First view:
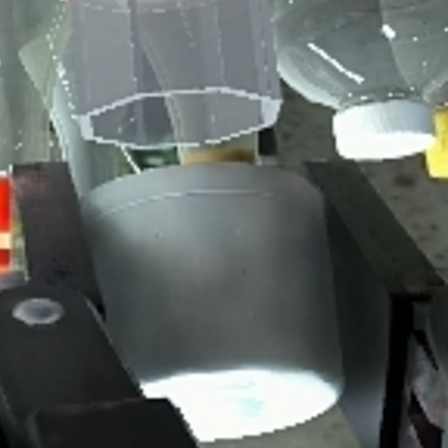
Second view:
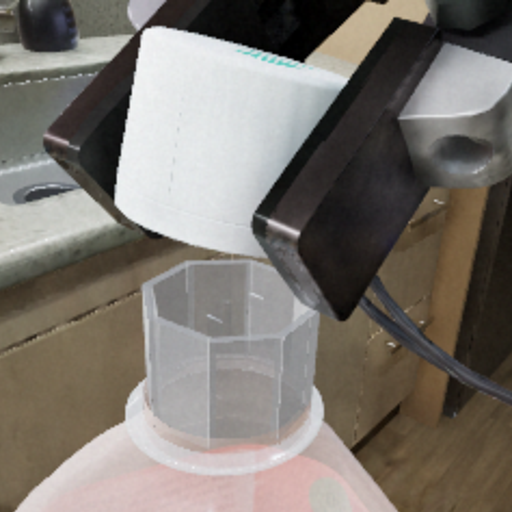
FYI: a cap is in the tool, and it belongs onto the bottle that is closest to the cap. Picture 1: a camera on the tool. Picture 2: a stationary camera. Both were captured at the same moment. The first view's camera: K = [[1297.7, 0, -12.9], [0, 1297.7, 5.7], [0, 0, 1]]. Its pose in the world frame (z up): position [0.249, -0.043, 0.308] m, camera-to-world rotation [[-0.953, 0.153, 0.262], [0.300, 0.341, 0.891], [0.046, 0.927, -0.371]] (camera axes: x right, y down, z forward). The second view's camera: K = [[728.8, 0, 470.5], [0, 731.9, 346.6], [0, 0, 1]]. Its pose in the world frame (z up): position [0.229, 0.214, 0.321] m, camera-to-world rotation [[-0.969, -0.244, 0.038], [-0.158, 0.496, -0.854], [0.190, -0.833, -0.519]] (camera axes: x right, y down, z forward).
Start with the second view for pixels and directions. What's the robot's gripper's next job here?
Tilt the cap's tail end 7° left and 9° toward the camera, pivoting on its leading end. Then push it straight on.
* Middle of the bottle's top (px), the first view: (178, 120)
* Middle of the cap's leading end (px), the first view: (190, 218)
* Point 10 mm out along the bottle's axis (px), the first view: (186, 197)
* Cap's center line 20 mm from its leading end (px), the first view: (211, 377)
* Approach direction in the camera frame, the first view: [-0.05, -0.93, 0.37]
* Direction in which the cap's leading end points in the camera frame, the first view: [-0.04, -0.83, 0.55]
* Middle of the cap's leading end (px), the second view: (235, 221)
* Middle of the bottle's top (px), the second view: (231, 297)
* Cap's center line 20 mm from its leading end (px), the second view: (258, 83)
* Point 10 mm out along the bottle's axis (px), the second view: (233, 238)
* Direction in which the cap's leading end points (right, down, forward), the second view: [-0.27, 0.90, 0.35]
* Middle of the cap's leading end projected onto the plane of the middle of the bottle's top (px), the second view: (234, 296)
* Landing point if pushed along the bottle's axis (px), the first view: (180, 120)
